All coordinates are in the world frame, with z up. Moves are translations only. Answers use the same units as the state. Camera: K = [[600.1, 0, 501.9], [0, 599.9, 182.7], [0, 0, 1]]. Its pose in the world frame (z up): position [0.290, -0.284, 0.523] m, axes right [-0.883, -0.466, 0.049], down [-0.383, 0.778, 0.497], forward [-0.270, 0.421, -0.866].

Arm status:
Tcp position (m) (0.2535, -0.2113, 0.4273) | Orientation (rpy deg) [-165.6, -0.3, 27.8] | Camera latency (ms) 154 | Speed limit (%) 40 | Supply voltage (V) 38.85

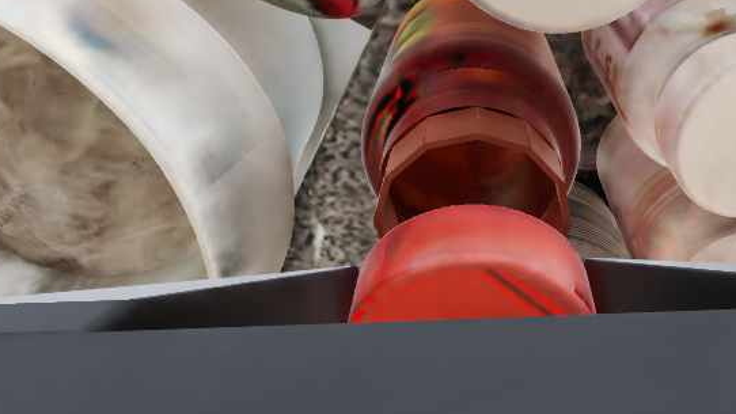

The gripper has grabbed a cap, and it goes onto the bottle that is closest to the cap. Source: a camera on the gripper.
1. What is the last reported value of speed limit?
40%
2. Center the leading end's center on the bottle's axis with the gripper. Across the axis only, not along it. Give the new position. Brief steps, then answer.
Now at (0.2535, -0.2113, 0.4273)
Move by (0.0050, -0.0103, 0.0000)
x: 0.2535 + 0.0050 = 0.2585
y: -0.2113 - 0.0103 = -0.2216
z: 0.4273 + 0.0000 = 0.4273
So: (0.2585, -0.2216, 0.4273)
